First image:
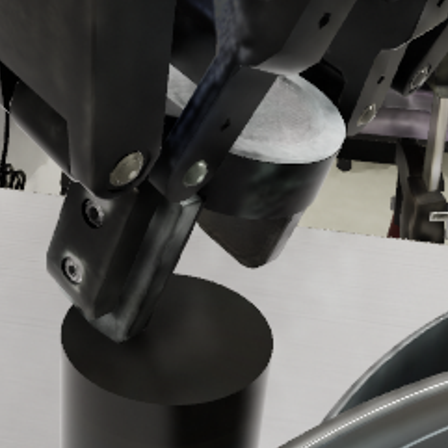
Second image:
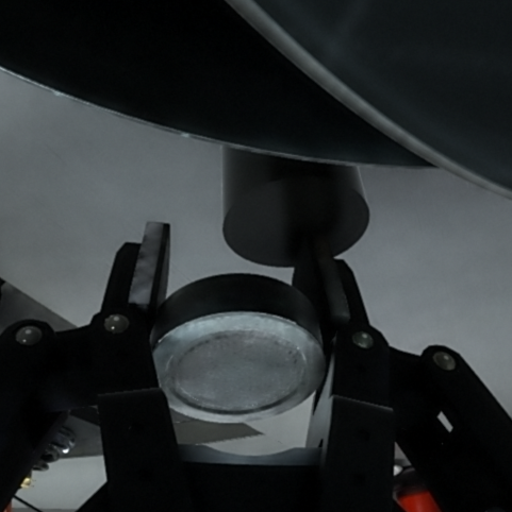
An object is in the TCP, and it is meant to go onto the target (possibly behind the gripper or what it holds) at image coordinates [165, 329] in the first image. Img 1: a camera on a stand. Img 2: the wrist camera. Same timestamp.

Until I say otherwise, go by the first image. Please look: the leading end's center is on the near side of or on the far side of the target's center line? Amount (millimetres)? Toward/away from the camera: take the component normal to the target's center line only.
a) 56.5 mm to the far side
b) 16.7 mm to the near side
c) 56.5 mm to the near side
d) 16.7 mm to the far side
d

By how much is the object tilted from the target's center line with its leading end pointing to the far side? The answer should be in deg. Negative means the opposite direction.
8

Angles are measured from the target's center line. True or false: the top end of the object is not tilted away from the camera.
True

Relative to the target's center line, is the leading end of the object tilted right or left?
Left

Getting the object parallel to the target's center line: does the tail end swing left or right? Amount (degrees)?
Left, 13°

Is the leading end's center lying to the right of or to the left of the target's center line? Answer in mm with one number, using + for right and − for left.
7.6

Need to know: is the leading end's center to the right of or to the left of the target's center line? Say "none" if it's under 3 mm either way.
Right

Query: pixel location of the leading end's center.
x=220, y=151

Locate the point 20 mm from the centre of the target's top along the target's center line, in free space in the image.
x=171, y=238

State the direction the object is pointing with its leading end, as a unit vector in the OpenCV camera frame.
[-0.26, 0.80, 0.53]

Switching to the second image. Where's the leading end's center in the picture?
x=234, y=334

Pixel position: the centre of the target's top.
x=297, y=227

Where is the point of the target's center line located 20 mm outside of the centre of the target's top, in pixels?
x=305, y=290

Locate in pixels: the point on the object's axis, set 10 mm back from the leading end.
x=236, y=367

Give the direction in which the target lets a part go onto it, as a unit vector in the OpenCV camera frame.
[-0.04, -0.83, 0.56]

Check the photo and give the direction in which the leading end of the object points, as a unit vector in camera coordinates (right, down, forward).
[-0.04, -0.65, 0.76]

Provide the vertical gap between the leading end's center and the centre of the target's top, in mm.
30.6 mm

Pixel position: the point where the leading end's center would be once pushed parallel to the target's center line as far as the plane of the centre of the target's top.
x=230, y=234

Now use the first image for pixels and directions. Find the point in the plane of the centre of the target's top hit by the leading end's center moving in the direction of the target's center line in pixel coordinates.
x=207, y=285

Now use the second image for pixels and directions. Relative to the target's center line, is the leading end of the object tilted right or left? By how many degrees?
Left, 1°
